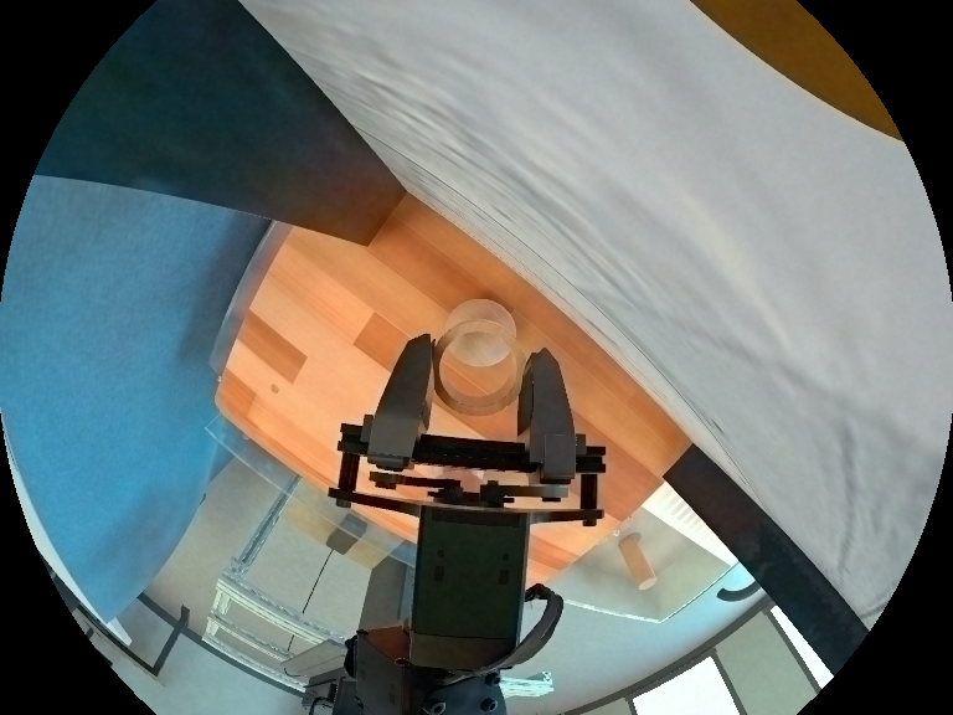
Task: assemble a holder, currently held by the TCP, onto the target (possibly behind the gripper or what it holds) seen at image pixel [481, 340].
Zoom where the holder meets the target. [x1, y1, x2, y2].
[410, 290, 560, 440]
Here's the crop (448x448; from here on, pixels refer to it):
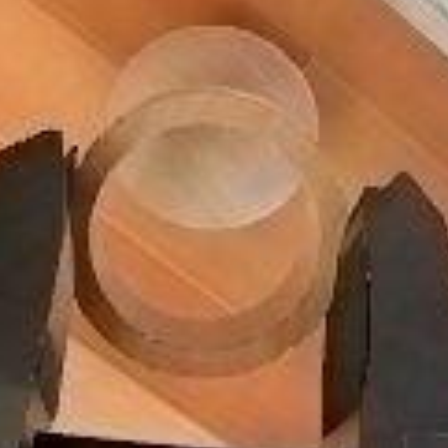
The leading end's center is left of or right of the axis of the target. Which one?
left
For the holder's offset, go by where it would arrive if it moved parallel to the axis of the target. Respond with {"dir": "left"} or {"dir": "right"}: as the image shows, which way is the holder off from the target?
{"dir": "left"}
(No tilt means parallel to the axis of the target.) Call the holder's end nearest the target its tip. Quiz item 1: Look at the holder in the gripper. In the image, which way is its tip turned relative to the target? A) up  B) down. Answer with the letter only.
B
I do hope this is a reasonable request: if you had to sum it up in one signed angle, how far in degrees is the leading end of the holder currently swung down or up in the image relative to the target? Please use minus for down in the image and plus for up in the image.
-6.8°
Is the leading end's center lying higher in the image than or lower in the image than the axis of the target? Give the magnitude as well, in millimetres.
3.9 mm lower
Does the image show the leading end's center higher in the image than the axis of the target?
no
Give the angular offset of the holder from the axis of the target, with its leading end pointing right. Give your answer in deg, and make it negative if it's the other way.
+1.1
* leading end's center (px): [203, 218]
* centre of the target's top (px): [215, 150]
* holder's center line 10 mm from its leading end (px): [204, 232]
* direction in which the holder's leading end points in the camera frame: [-0.02, -0.18, 0.98]
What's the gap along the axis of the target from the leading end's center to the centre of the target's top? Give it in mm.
Can't tell exactly when looking along the axis: roughly 19 to 37 mm. A side view would settle it.
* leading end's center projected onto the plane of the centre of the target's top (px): [196, 172]
